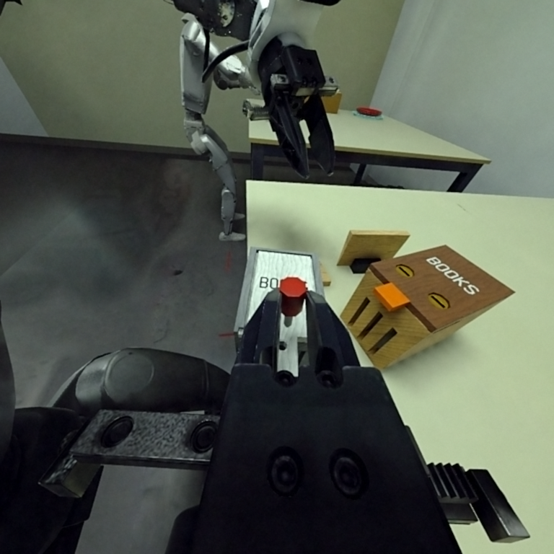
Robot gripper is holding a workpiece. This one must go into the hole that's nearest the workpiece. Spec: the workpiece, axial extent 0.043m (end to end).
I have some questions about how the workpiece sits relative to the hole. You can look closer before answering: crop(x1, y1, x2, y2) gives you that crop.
crop(230, 290, 330, 390)
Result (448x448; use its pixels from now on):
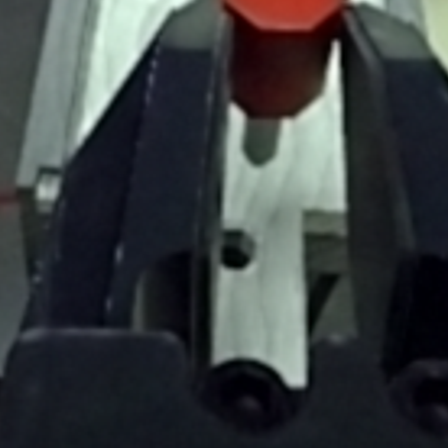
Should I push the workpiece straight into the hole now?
Not yet. Swing the workpiece's top 4 degrees to the right, pivoting on its leading end. Shift the workpiece 9.2 mm nearer to the camera. Then slide it straight in.
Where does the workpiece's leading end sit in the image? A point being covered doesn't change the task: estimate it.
(257, 160)
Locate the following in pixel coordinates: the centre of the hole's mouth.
(235, 246)
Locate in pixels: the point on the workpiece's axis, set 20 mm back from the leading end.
(267, 88)
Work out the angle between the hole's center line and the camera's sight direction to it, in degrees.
26
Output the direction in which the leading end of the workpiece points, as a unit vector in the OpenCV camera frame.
[-0.04, 0.70, 0.72]
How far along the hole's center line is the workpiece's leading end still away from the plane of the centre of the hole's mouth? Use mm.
12.1 mm
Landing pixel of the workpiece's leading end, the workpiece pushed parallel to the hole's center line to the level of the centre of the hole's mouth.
(247, 196)
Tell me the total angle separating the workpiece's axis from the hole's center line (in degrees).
4
